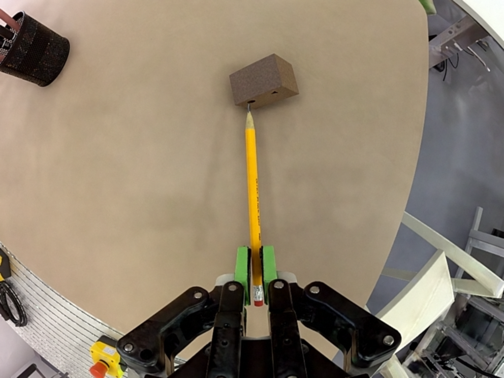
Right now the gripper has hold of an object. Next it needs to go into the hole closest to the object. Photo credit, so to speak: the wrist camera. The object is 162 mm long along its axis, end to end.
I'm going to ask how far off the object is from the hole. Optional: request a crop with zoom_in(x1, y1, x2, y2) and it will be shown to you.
zoom_in(190, 60, 290, 160)
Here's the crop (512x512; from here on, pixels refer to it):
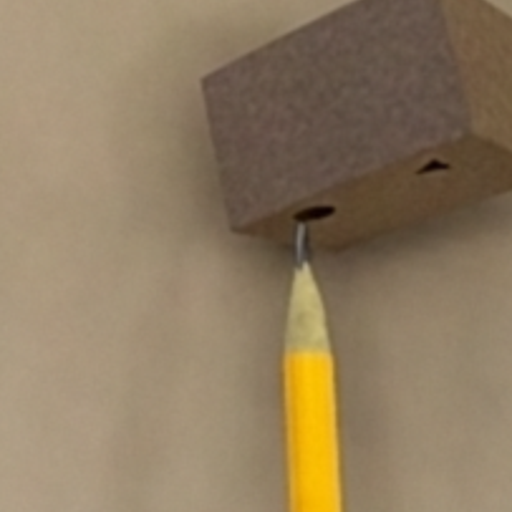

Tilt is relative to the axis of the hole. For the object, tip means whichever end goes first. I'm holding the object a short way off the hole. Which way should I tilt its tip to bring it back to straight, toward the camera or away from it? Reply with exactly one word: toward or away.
toward

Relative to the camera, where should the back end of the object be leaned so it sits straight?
Away from the camera
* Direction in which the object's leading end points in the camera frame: [-0.05, -0.98, 0.18]
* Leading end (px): [300, 220]
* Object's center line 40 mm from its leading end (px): [312, 443]
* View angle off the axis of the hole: 72 deg
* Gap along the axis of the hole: 0.9 mm
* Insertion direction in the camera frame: [-0.19, -0.98, -0.07]
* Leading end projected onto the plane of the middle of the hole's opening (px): [299, 215]

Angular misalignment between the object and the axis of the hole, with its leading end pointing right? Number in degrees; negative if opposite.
7

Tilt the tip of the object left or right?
Left
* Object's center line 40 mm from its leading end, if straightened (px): [348, 453]
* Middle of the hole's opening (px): [314, 213]

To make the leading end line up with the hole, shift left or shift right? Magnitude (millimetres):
Right, 2.4 mm

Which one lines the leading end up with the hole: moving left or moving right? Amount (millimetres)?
Right, 2.4 mm
